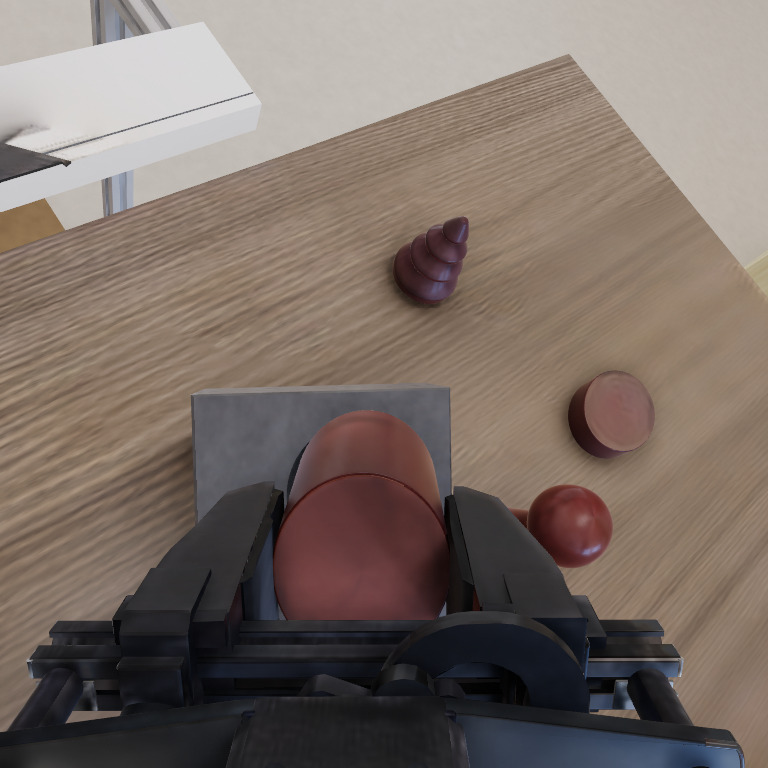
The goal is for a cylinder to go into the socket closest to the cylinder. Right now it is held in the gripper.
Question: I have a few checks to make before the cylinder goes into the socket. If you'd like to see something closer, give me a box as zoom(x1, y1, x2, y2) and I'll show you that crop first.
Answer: zoom(200, 350, 590, 740)
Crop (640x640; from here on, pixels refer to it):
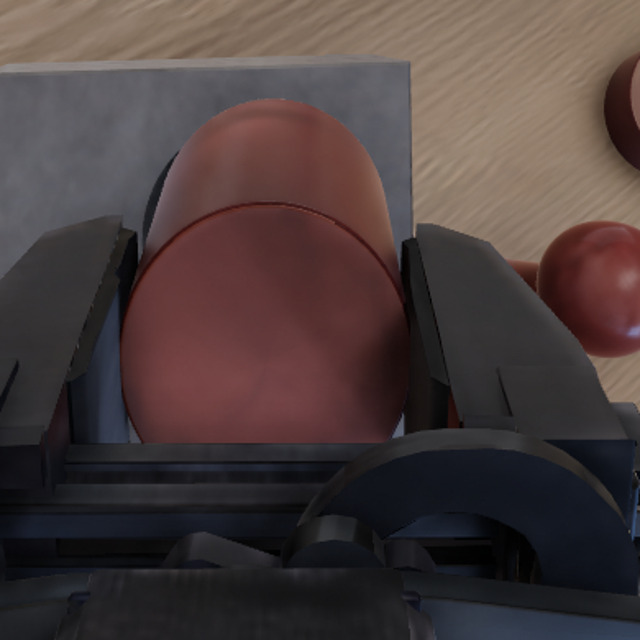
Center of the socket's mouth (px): (242, 238)
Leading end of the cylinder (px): (273, 225)
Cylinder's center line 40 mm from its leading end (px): (270, 362)
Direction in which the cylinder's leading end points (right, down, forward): [-0.02, -0.26, 0.97]
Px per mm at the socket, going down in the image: 5.4
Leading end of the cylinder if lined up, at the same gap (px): (262, 279)
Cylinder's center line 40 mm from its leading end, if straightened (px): (314, 291)
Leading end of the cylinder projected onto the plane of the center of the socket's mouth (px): (252, 192)

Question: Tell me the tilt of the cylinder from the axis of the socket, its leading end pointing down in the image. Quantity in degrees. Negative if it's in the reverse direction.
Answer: -13

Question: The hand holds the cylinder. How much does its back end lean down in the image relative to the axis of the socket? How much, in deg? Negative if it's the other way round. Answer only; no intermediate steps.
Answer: +13

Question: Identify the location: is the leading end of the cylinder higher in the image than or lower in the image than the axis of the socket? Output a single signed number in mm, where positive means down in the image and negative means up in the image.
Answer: -8.5

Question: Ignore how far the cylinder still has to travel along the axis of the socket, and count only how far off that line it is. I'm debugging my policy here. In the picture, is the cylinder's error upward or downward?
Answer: Upward

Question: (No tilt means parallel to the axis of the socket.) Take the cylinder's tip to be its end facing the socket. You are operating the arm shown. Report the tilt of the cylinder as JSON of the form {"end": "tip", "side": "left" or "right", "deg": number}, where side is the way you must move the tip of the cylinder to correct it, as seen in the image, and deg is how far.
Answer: {"end": "tip", "side": "left", "deg": 7}
